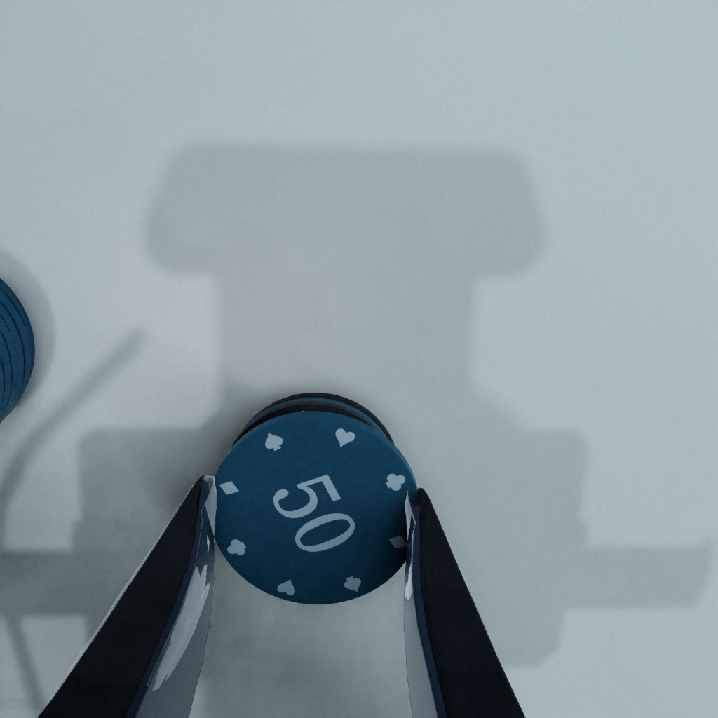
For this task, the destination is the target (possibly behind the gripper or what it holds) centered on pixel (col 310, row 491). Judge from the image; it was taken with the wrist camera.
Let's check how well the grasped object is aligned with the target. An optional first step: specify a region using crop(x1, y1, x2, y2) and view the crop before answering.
crop(60, 278, 500, 718)
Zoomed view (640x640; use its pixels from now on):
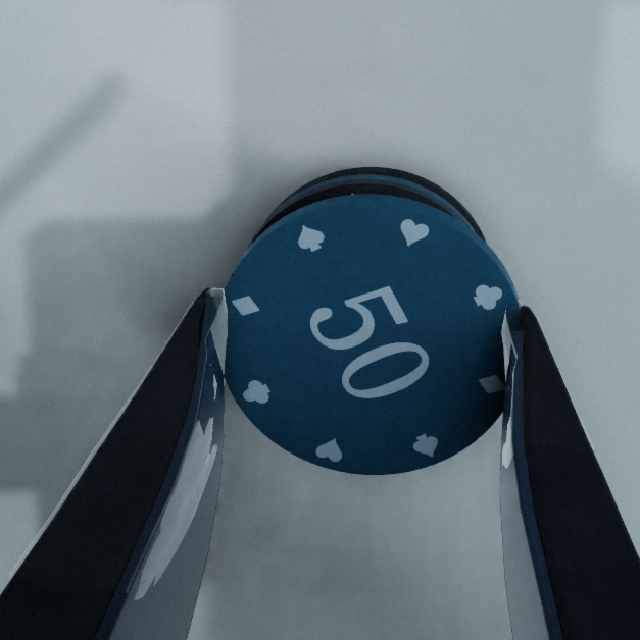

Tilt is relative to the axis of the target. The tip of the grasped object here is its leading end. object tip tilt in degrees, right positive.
4.7

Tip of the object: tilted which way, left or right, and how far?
4.7° to the right

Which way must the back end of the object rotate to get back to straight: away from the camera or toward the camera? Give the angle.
Toward the camera, 5.1°

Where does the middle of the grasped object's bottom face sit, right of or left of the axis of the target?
right

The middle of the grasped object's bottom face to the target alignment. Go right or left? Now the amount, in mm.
1.0 mm left

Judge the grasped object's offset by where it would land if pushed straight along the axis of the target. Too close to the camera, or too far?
Too close.

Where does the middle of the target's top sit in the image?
x=364, y=310

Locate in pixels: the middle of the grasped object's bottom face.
x=372, y=333

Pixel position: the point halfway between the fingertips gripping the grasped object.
x=371, y=330

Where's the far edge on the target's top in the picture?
x=365, y=430

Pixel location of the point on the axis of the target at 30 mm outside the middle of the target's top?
x=364, y=411

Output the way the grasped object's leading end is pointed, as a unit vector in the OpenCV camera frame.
[0.02, -0.31, 0.95]

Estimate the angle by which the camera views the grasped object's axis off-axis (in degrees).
30.0

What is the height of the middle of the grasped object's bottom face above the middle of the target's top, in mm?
19.6

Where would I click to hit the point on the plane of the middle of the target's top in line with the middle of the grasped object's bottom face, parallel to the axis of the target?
x=370, y=276

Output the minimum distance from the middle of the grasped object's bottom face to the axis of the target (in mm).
5.4
